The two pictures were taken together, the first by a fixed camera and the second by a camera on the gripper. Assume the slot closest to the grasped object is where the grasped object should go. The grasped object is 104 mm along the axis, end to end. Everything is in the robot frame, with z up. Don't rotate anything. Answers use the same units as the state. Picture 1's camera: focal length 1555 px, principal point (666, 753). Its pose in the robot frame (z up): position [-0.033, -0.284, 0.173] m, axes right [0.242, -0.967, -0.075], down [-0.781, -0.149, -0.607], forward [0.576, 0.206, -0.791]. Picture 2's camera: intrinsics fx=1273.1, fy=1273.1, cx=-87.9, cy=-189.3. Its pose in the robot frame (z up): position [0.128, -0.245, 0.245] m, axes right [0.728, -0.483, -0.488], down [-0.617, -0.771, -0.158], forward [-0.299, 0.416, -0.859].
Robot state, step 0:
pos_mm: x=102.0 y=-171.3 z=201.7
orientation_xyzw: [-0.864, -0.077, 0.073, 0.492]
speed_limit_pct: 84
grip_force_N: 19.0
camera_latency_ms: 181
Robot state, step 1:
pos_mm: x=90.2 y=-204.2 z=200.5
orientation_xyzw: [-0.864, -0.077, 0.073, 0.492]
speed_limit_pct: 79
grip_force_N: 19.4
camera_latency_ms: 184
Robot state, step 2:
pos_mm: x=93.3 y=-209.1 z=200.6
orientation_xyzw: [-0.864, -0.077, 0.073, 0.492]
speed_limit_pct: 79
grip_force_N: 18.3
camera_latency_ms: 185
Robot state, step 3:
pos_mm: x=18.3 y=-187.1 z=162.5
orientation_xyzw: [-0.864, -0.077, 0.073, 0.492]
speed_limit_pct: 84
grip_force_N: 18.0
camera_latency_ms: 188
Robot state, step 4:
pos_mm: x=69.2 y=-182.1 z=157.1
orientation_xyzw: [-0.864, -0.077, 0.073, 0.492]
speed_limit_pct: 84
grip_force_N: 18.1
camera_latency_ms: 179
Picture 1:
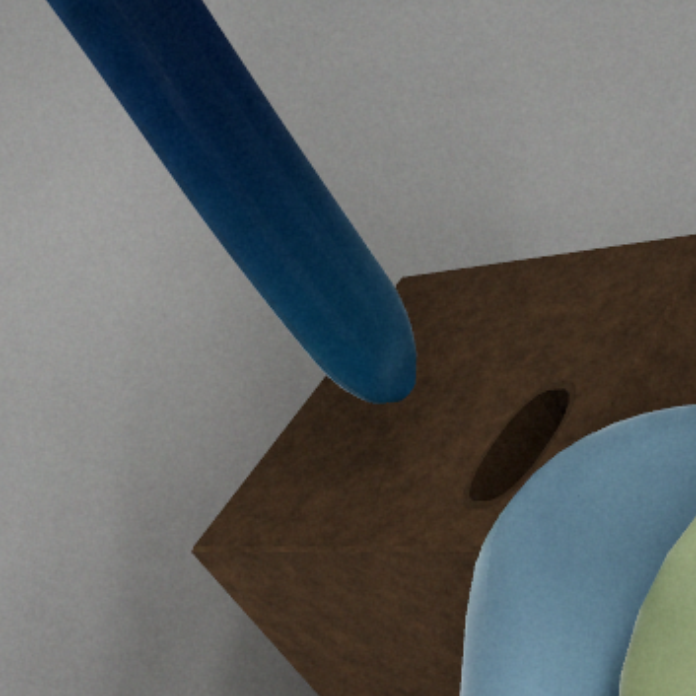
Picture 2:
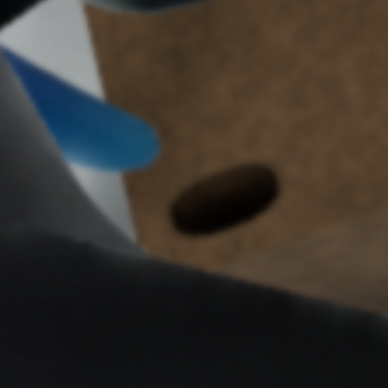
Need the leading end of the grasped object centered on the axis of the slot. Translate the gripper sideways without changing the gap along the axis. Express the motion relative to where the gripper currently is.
x=3.7 y=-4.9 z=1.9
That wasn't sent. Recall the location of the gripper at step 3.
x=18.3 y=-187.1 z=162.5
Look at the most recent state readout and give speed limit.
84%
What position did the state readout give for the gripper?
x=69.2 y=-182.1 z=157.1
